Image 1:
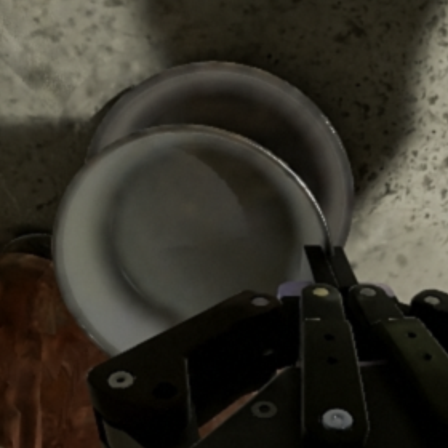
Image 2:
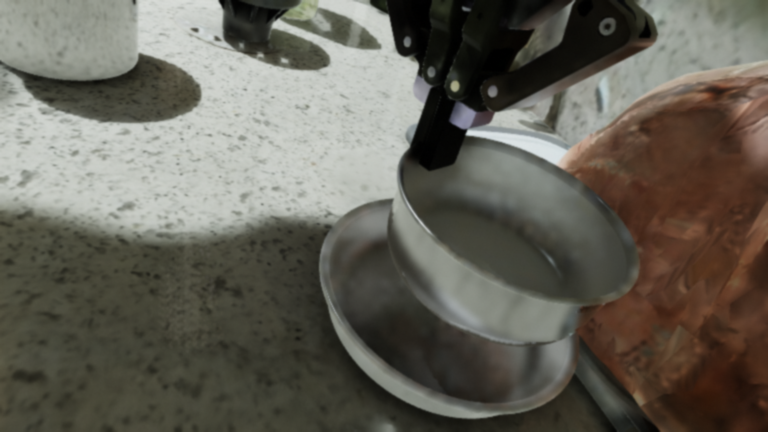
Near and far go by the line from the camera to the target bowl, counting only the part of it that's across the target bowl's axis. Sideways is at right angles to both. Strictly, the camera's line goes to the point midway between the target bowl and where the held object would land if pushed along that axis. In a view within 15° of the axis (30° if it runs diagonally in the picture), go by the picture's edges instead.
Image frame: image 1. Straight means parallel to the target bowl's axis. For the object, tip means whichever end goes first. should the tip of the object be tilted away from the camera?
no
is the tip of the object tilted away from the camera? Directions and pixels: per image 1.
yes
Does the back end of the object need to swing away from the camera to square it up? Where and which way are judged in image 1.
Yes
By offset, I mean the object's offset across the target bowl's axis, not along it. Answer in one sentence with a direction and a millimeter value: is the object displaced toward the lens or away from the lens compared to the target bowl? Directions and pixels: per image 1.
It is displaced 12.7 mm away from the lens.
